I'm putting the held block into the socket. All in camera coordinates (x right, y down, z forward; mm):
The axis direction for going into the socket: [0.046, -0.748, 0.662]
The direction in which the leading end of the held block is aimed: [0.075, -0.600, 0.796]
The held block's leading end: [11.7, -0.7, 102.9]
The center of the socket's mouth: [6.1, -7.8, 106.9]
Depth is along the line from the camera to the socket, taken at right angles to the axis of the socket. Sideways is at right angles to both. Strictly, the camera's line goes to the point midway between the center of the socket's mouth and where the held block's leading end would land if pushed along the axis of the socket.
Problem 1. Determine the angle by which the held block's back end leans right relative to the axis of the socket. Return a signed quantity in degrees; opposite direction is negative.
-1

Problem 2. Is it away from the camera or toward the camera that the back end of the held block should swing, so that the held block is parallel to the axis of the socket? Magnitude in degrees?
away, 12°

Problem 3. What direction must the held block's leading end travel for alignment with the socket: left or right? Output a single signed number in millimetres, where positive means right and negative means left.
-5.8

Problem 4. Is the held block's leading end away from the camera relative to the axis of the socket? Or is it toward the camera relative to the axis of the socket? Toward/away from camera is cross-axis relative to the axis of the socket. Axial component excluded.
away
